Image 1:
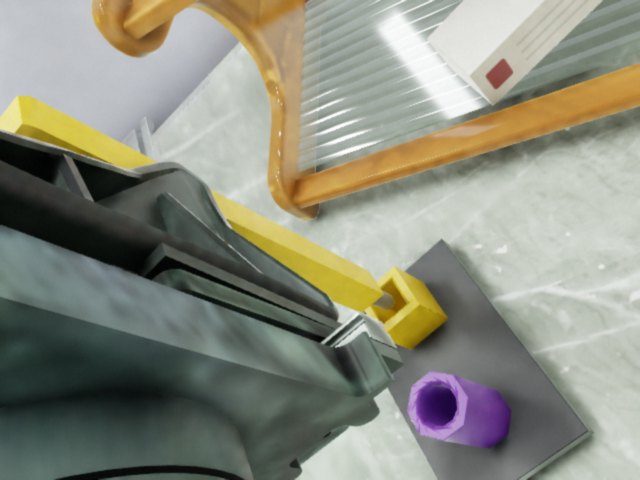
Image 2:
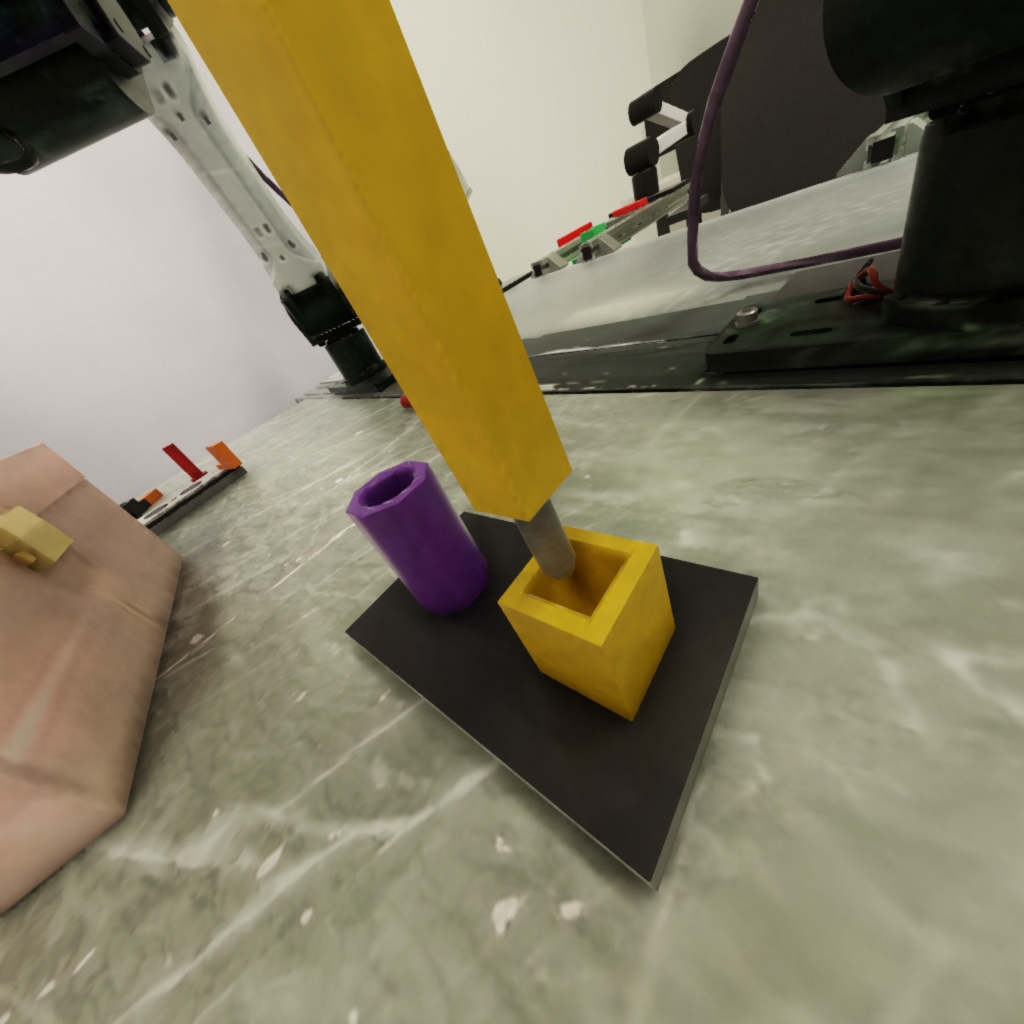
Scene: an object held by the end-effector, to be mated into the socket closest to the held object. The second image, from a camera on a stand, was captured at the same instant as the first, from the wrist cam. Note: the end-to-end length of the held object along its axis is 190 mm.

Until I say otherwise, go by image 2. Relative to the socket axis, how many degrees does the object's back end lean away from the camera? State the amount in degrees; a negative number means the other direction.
+1
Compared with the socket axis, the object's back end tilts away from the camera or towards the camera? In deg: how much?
Away, 1°
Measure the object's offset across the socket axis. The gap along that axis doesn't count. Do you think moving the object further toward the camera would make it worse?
No
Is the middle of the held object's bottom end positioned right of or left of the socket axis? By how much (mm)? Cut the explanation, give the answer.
Left, 2 mm
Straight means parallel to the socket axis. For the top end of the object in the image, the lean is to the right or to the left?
left
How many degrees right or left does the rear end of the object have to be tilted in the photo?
2° right.
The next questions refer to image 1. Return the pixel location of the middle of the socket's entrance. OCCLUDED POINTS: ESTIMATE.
(387, 301)
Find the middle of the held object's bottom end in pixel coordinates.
(389, 303)
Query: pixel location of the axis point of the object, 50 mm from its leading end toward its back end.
(331, 276)
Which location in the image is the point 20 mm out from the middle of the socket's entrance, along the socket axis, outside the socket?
(364, 290)
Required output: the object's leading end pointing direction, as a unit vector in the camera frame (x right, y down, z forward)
[0.58, 0.31, 0.75]
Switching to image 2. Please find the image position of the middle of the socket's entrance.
(575, 573)
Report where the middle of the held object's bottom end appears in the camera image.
(562, 570)
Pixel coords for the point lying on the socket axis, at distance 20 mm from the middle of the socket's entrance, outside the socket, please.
(546, 503)
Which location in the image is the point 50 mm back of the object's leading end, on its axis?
(449, 342)
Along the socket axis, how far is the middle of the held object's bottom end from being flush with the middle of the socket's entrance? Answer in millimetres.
1 mm
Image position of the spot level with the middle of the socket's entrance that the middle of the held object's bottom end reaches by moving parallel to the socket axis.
(563, 574)
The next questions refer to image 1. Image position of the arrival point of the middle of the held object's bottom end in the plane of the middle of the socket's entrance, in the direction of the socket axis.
(390, 303)
